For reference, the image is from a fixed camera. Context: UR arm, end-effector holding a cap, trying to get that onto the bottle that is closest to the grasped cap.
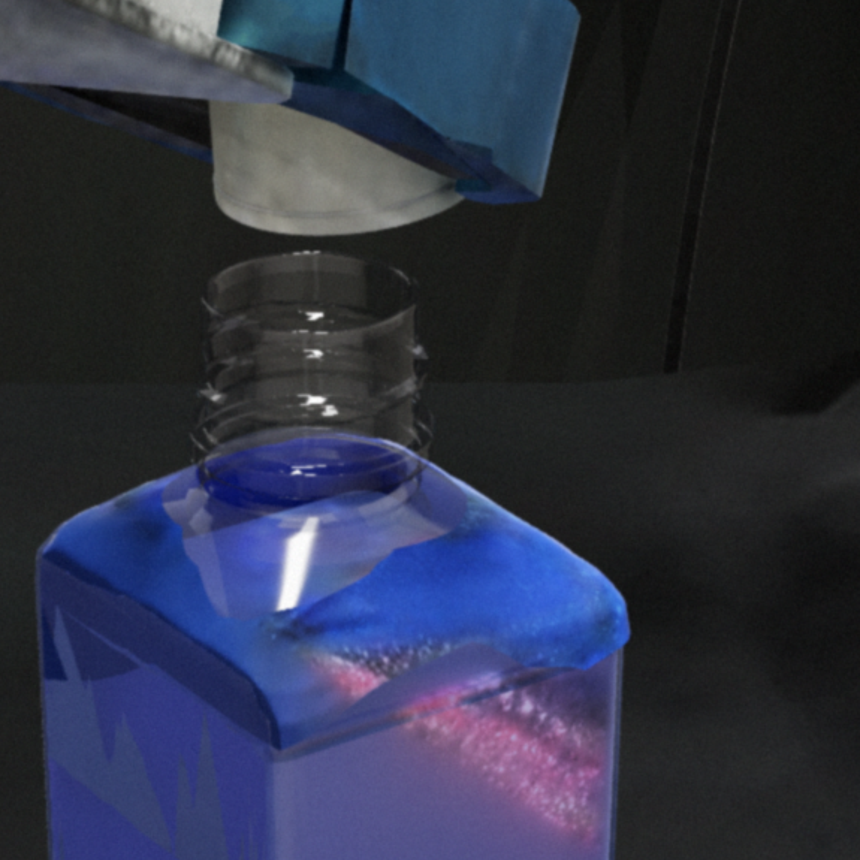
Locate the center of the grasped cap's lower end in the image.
(349, 182)
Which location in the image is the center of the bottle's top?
(310, 289)
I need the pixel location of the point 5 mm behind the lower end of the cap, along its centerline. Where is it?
(345, 152)
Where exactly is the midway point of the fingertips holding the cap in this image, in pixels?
(386, 96)
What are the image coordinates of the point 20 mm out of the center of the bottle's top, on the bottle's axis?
(308, 165)
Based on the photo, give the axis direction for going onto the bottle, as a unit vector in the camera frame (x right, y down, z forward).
[-0.01, 0.91, 0.42]
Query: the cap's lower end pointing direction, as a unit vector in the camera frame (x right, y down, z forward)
[0.09, 0.90, 0.44]
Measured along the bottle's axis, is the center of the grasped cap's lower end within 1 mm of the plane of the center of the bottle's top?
no
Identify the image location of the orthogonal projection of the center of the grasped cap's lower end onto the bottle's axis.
(309, 192)
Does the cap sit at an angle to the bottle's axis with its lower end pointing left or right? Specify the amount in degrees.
right, 5°
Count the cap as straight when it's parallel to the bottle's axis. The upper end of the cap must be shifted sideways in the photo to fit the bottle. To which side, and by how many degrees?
Right, 5°
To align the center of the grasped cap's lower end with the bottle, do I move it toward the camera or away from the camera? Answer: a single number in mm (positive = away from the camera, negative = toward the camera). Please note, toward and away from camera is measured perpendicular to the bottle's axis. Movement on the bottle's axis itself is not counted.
-4.1
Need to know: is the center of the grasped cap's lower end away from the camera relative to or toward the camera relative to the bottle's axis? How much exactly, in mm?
away, 4.1 mm
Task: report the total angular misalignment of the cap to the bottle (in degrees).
6°
